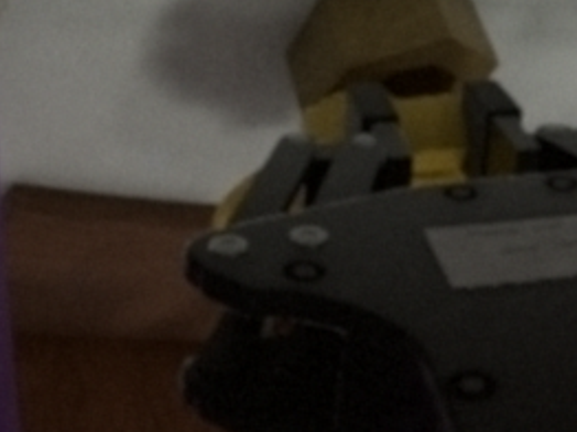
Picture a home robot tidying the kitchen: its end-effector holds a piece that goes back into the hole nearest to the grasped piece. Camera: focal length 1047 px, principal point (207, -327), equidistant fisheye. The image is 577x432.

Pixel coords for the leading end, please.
(350, 118)

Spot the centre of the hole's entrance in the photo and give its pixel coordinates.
(403, 96)

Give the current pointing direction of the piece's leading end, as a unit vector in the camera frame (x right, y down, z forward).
[-0.10, -0.54, 0.84]

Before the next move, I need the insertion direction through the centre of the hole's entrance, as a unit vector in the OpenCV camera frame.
[-0.17, -0.56, 0.81]

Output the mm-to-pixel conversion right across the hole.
4.2

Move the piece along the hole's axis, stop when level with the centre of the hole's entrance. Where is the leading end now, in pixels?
(347, 108)

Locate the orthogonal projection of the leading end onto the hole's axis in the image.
(407, 106)

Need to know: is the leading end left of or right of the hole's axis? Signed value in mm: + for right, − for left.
-13.5

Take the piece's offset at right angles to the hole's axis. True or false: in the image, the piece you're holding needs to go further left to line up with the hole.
False

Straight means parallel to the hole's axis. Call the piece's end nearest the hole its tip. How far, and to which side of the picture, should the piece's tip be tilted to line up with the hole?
3.6° to the left

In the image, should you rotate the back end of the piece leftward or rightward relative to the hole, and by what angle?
Rightward, 3.6°

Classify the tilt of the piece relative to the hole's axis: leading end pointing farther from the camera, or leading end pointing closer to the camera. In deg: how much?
farther, 3.1°

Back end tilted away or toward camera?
toward
